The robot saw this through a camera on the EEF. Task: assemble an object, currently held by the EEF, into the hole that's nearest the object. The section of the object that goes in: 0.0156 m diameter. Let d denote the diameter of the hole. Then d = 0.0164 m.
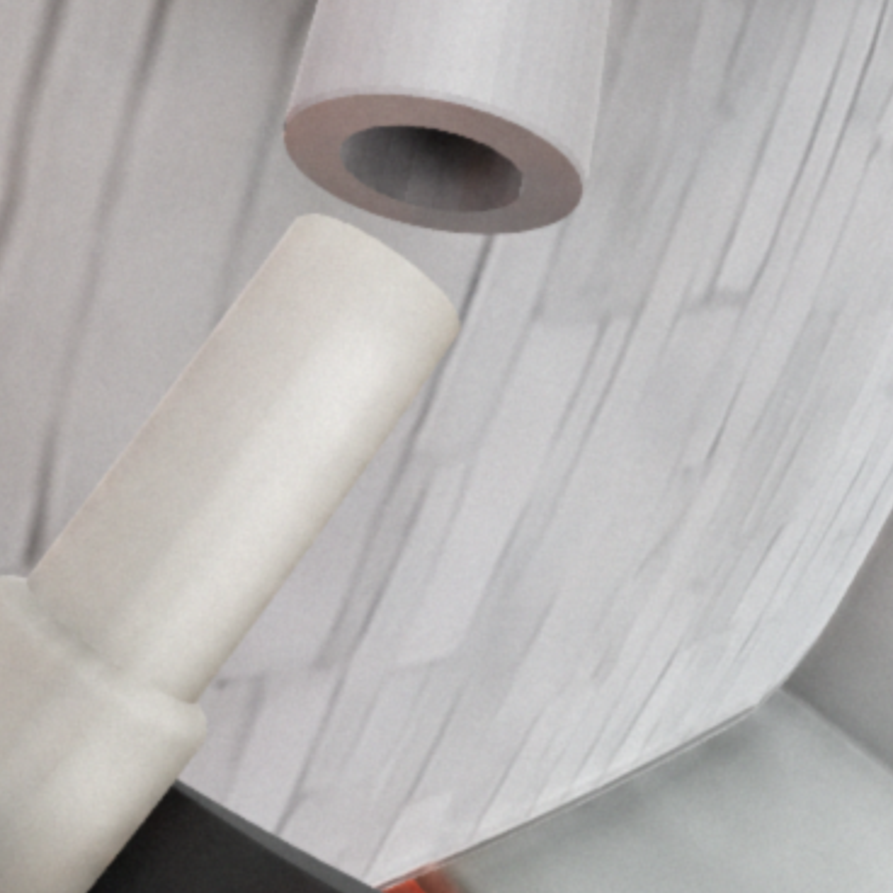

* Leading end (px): (380, 272)
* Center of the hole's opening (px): (431, 171)
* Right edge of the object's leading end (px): (463, 326)
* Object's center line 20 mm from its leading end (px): (232, 478)
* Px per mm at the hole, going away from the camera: 4.8
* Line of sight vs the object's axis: 75 degrees
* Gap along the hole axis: 12 mm
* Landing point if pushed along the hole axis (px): (409, 142)

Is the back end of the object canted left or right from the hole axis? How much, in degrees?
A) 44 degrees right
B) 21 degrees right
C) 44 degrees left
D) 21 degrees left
D

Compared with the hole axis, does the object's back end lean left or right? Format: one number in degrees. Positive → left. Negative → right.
21

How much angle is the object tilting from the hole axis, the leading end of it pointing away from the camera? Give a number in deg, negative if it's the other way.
-3

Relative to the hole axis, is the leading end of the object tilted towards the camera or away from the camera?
Towards

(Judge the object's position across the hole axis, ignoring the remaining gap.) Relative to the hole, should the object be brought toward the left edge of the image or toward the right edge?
It should be brought toward the right edge.

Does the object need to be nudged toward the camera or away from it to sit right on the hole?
Away from it

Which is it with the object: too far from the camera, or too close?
Too close to the camera, 5 mm.
